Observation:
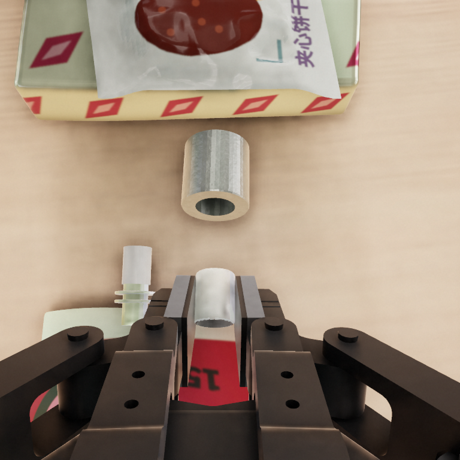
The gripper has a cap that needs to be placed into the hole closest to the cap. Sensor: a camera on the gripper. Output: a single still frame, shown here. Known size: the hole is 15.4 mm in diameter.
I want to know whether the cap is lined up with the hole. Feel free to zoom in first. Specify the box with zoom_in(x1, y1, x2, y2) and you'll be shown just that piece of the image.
zoom_in(130, 170, 350, 390)
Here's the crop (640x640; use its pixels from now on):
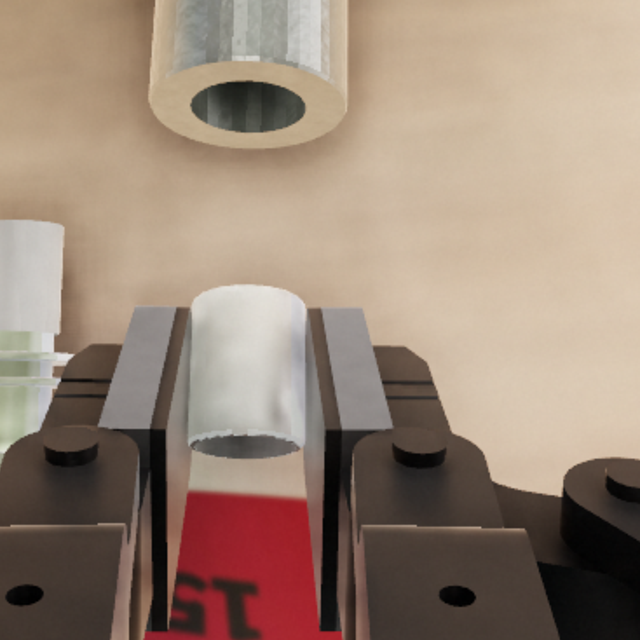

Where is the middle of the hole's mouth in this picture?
(248, 107)

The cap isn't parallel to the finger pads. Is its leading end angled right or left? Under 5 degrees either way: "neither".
neither

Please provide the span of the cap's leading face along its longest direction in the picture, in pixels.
115

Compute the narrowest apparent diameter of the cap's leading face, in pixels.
38

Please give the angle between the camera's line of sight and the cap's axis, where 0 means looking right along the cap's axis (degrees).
71

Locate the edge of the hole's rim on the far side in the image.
(247, 132)

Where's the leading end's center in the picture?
(248, 301)

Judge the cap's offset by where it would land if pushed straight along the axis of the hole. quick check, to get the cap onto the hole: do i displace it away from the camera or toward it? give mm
toward the camera, 1.9 mm

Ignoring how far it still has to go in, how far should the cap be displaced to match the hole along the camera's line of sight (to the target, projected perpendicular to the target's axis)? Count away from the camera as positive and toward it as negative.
-1.9 mm

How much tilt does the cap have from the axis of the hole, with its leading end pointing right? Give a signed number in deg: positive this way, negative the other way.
-1

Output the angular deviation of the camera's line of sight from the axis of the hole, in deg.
63

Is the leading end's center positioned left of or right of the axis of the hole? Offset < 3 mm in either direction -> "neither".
neither

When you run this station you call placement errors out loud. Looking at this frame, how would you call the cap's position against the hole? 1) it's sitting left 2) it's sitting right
2

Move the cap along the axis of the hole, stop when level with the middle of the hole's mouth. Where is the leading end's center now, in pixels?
(254, 114)

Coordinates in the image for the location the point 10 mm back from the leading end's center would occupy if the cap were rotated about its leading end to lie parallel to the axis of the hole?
(246, 378)

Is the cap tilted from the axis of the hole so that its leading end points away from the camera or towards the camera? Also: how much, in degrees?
1 degree away

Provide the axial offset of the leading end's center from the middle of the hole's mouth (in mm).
26.6

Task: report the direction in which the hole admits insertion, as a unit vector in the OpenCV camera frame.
[0.02, -0.92, 0.40]

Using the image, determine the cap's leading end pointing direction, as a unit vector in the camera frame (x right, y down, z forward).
[0.01, -0.91, 0.42]
